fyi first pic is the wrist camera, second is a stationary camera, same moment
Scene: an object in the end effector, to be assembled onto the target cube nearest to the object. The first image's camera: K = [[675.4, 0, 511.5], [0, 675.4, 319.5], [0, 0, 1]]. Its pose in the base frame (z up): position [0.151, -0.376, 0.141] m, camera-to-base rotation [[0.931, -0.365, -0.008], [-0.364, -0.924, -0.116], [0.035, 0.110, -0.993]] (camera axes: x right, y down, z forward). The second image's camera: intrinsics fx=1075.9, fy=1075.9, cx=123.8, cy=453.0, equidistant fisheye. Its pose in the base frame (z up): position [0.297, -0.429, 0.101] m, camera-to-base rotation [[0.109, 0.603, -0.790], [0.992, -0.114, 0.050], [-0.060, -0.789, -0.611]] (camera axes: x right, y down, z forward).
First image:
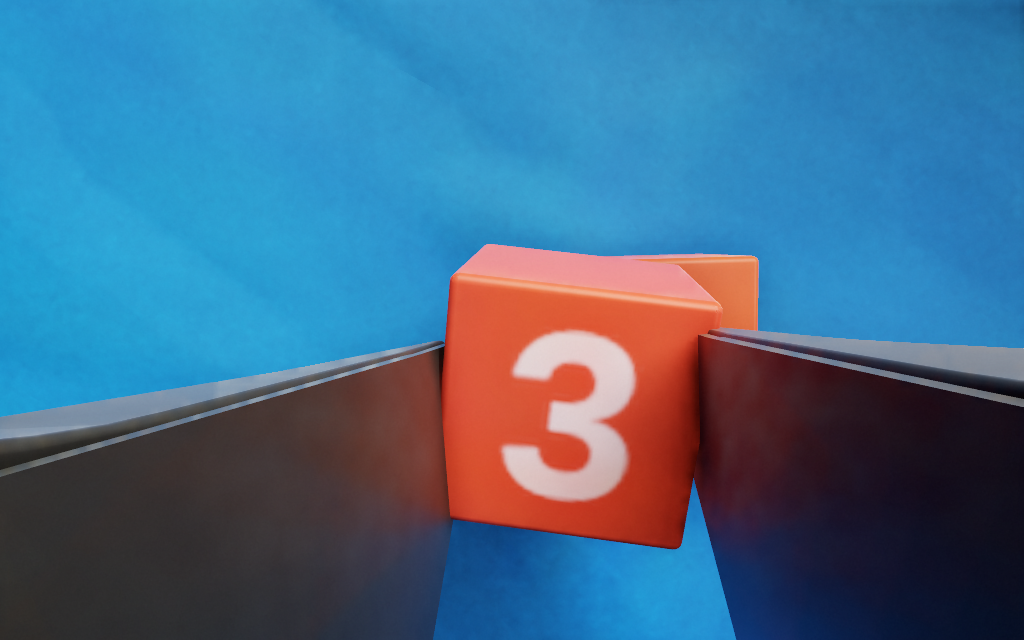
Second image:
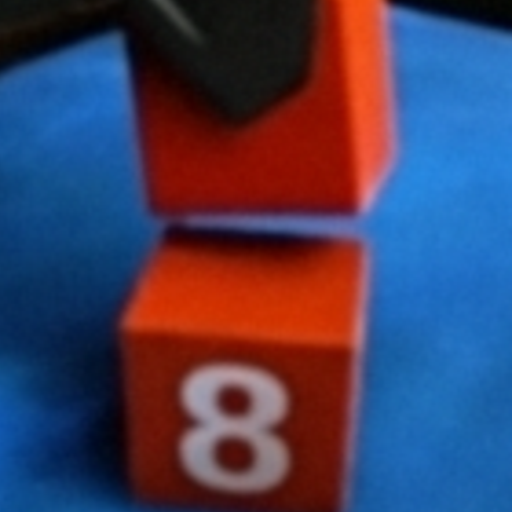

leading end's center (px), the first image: [570, 348]
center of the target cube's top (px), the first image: [670, 349]
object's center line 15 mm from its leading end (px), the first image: [569, 378]
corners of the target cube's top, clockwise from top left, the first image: [577, 260], [761, 255], [759, 435], [580, 441]
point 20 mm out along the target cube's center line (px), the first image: [709, 372]
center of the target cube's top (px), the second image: [251, 275]
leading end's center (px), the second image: [278, 187]
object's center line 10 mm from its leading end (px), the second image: [271, 120]
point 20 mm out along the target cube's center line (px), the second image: [251, 135]
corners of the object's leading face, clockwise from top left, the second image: [146, 220], [211, 162], [395, 160], [361, 220]
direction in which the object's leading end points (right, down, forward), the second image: [0.14, 0.86, 0.48]
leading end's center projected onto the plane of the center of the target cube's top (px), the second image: [277, 221]
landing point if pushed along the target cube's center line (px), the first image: [566, 343]
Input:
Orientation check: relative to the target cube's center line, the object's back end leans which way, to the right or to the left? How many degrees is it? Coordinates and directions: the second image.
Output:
5° left
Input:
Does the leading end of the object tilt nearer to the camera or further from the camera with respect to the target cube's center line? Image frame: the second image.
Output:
nearer
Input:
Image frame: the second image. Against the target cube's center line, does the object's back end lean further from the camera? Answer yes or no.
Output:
yes
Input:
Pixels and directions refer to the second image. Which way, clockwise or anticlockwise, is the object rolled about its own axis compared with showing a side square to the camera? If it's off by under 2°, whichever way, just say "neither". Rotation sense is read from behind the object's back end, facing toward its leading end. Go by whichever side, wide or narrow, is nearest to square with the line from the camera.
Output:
clockwise
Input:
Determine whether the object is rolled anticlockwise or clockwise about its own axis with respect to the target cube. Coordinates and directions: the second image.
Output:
clockwise
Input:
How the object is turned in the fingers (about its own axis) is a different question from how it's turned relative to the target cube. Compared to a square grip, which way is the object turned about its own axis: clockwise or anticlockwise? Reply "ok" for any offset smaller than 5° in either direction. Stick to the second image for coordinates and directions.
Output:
clockwise
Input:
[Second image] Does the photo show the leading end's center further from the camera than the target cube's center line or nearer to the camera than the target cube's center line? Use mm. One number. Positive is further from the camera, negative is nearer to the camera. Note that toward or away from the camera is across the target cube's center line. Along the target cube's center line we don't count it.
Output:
+16.8
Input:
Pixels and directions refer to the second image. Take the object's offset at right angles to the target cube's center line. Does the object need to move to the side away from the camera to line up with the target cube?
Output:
No
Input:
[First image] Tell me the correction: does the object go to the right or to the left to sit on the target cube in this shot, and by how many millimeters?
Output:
To the right, 17.1 millimeters
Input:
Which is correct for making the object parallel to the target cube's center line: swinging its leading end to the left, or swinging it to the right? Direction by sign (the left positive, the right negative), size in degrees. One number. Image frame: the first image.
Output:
+7
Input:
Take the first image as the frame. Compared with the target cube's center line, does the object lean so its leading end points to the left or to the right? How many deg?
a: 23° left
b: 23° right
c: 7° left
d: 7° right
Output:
d
